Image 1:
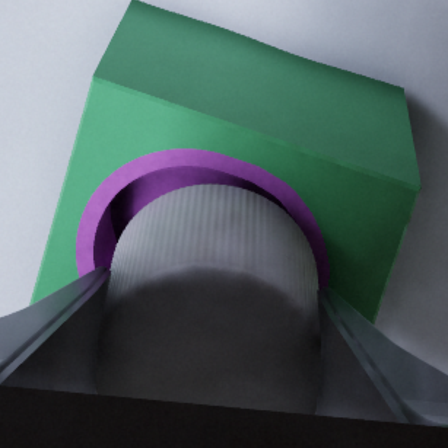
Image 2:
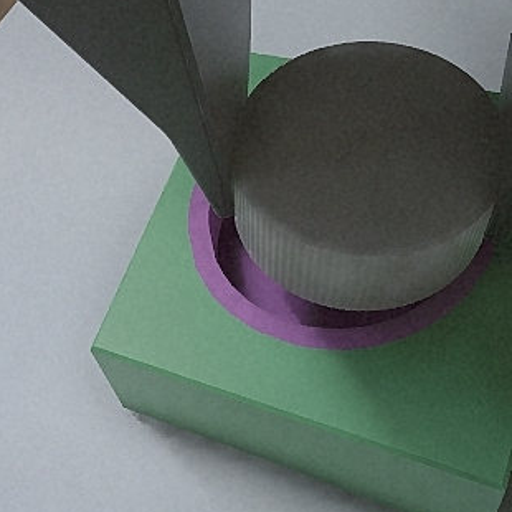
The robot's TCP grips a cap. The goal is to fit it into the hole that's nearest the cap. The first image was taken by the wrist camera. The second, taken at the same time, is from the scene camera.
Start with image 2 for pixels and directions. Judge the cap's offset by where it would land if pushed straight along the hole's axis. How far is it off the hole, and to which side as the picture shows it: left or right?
4 mm to the right
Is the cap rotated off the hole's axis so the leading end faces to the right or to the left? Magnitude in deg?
5° left
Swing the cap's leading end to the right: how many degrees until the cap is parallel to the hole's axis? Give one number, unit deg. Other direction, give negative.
5
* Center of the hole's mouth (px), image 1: (200, 267)
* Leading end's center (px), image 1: (218, 278)
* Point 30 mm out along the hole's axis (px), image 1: (167, 439)
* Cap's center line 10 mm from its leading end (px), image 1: (215, 329)
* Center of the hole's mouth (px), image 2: (336, 212)
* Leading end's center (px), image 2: (360, 209)
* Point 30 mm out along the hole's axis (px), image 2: (330, 98)
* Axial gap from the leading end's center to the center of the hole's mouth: 2 mm
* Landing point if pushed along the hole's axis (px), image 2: (360, 214)
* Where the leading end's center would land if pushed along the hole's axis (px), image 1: (219, 271)
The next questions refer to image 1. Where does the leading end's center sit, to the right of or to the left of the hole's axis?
Right
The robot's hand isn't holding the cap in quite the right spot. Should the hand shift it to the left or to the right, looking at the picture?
It should shift it to the left.
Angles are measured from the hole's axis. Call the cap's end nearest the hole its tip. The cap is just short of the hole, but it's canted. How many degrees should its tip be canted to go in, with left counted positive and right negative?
-5°
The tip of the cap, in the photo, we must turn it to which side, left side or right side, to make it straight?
right
